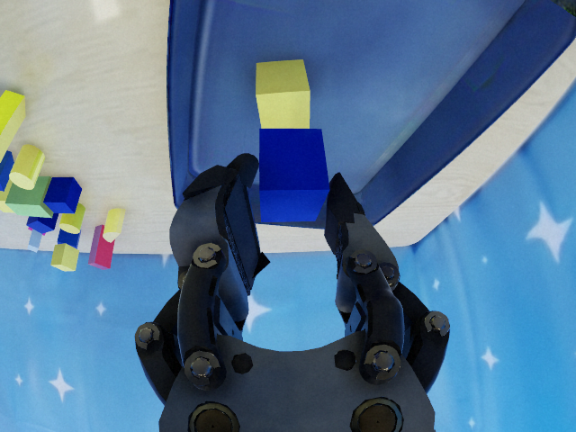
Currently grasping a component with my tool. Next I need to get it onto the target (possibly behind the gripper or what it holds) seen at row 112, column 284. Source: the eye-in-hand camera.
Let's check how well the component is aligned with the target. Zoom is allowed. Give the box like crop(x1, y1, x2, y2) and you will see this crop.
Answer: crop(160, 60, 370, 270)
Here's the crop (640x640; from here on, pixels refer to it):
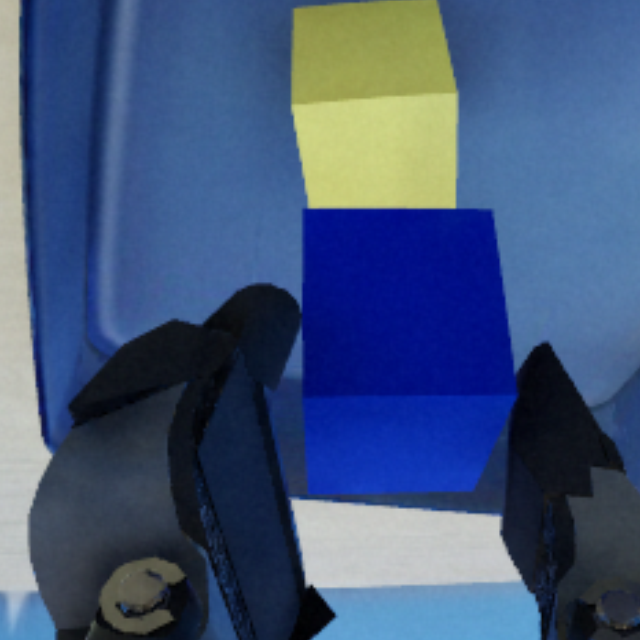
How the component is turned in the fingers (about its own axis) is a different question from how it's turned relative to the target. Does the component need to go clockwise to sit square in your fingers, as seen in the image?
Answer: No
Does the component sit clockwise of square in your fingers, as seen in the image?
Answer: Yes
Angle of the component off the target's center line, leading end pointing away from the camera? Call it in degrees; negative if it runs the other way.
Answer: -6
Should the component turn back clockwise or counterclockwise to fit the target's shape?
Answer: counterclockwise
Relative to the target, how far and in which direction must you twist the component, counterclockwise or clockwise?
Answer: Twist it 6° counterclockwise.
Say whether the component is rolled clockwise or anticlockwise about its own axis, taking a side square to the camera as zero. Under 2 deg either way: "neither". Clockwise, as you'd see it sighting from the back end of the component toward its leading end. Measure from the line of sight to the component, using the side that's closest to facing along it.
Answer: Clockwise
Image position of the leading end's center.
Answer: (389, 277)
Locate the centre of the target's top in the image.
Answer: (379, 160)
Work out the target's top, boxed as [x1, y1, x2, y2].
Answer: [291, 92, 458, 221]
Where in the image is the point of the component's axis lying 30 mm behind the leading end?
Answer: (400, 450)
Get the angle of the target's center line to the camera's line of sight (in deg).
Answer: 42 deg
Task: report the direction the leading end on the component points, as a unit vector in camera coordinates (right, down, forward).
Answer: [-0.05, -0.93, 0.36]
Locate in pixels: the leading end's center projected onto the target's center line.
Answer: (388, 270)
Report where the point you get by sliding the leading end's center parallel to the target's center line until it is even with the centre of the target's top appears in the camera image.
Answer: (381, 167)
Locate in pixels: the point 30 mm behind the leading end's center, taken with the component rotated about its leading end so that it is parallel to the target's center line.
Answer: (402, 441)
